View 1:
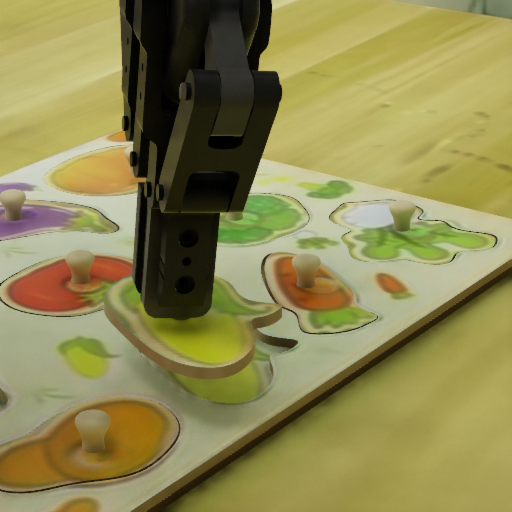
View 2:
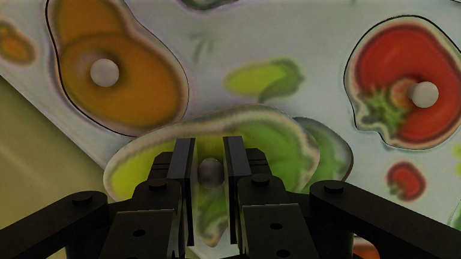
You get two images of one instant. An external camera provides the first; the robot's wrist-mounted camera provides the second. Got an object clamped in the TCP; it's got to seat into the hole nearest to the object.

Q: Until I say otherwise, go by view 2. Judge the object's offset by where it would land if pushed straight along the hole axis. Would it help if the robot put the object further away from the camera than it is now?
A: Yes
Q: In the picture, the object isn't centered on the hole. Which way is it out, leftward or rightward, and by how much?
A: Leftward, 18.5 mm
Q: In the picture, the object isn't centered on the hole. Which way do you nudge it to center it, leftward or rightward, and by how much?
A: Rightward, 18.5 mm
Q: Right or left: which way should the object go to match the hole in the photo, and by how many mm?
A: Right, 18.5 mm
